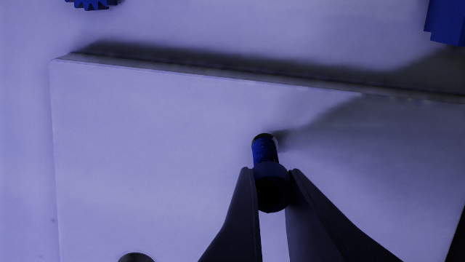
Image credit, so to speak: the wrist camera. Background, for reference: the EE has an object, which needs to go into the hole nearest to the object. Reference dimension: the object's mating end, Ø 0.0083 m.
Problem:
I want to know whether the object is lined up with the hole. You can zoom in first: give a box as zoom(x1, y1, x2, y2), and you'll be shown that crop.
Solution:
zoom(210, 110, 310, 210)
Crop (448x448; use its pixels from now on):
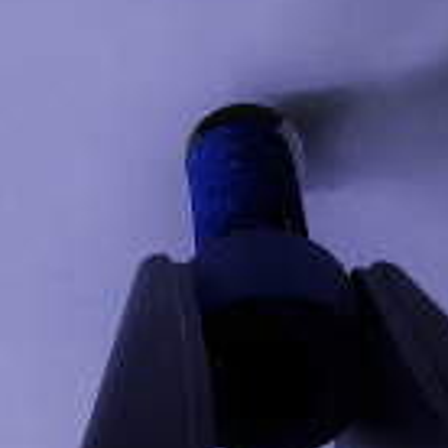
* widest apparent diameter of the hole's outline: 116 px
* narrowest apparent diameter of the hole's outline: 106 px
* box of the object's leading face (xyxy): [187, 116, 293, 210]

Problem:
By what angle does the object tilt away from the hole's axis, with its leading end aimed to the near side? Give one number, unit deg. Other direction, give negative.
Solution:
7

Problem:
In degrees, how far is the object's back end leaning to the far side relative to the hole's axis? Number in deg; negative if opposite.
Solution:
7
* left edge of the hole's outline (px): (186, 166)
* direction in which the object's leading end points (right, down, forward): [0.02, -0.44, 0.90]
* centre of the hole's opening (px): (244, 158)
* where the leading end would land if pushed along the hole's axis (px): (239, 157)
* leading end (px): (240, 164)
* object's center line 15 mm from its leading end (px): (253, 268)
